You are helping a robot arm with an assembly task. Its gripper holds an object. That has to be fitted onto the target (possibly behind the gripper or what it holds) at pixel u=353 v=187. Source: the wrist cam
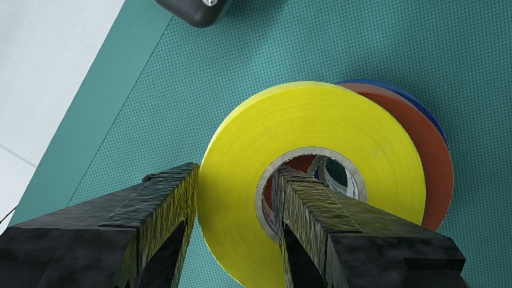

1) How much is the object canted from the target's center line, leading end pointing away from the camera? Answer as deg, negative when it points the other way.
4
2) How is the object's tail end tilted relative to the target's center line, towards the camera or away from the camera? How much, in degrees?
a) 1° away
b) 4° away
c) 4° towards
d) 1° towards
c
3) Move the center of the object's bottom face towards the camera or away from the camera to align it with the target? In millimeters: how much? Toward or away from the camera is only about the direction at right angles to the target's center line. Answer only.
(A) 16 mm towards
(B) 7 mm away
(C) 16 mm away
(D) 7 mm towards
B
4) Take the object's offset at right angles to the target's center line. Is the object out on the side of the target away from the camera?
No
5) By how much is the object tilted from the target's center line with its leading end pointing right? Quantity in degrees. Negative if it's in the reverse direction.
-6
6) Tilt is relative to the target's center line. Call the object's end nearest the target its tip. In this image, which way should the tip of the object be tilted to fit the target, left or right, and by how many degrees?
Right, 6 degrees
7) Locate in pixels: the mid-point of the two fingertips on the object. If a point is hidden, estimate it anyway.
(236,174)
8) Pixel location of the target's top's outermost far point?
(363,273)
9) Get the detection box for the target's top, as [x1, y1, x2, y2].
[256, 90, 454, 273]
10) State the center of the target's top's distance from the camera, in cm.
18.6 cm
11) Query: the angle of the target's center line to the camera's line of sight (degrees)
22
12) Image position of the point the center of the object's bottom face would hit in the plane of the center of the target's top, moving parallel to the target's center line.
(304,176)
